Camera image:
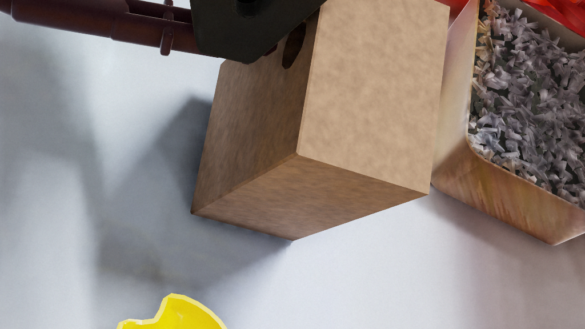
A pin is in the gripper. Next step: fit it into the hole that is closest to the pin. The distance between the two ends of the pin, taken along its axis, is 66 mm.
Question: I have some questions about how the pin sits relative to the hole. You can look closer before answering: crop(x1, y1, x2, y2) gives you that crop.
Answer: crop(70, 0, 360, 290)
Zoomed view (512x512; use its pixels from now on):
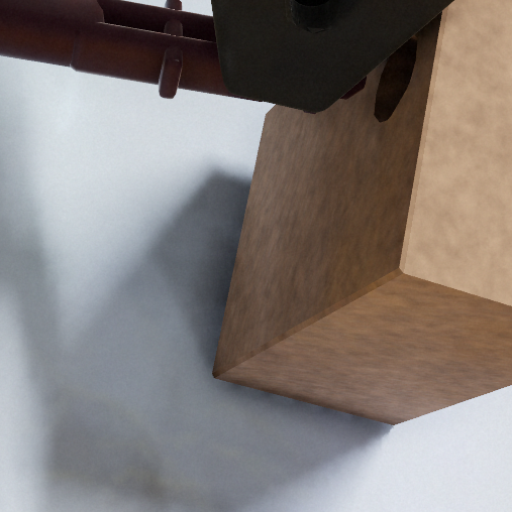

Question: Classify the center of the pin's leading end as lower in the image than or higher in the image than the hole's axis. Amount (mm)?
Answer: Lower, 1.8 mm

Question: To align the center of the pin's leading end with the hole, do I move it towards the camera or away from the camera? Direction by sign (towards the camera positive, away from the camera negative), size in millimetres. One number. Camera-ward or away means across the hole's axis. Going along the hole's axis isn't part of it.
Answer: 5.0

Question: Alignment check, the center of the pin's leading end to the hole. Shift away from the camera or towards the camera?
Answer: Towards

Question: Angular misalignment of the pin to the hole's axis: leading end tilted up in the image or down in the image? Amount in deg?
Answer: Up, 9°

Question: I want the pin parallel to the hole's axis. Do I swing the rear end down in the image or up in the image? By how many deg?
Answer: Up, 9°

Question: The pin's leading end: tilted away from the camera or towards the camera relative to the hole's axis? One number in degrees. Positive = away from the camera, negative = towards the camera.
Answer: -4

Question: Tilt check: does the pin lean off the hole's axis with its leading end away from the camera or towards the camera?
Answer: Towards

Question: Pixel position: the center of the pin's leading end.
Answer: (364, 80)

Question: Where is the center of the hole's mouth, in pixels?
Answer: (395, 77)

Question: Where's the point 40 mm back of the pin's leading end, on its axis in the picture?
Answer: (72, 30)

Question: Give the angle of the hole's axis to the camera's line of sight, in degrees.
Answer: 72°

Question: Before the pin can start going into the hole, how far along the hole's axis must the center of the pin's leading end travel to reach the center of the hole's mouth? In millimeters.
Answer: 2.5 mm

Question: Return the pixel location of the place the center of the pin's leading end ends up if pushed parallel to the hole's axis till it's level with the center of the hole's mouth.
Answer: (380, 86)

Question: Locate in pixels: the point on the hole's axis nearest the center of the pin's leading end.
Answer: (378, 71)
